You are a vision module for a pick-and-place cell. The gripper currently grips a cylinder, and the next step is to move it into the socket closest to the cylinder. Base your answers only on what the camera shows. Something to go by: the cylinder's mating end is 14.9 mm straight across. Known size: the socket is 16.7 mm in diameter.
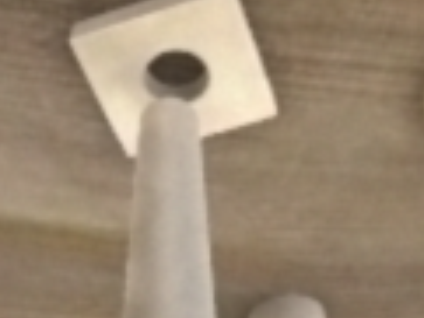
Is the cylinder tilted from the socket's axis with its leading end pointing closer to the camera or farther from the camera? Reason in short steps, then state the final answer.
Leading end at (169, 123)
50 mm back along its center line: (172, 241)
If it were straight, that would be at (169, 273)
The difference has a component of 29.1 px closer to the camera
At about 3.4 px/mm, that's 29.1 / 3.4 = 8.6 mm
Its back end leans asin(8.6 / 50) = 10° that way, so its leading end points farther from the camera
Final answer: Farther

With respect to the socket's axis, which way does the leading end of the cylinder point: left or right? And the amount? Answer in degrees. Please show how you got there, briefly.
Leading end at (169, 123)
50 mm back along its center line: (172, 241)
If it were straight, that would be at (169, 273)
The difference has a component of 3.4 px right
At about 5.27 px/mm, that's 3.4 / 5.27 = 0.6 mm
Its back end leans asin(0.6 / 50) = 1° that way, so its leading end points left
Final answer: 1° left

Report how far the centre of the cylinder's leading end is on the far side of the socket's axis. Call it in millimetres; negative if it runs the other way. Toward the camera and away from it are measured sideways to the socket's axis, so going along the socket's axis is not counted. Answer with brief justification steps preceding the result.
Leading end at (169, 123), socket at (176, 78)
Gap along the axis ≈ 17.5 mm
Pushed straight in, it lands at (169, 84)
Its miss has a component of 6.2 px farther from the camera
Scale that way ≈ 3.06 px/mm
Offset = 6.2 / 3.06 = 2.0 mm
Final answer: 2.0
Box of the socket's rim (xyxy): [144, 51, 208, 104]
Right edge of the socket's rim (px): (208, 78)
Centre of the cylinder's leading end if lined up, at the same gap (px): (177, 116)
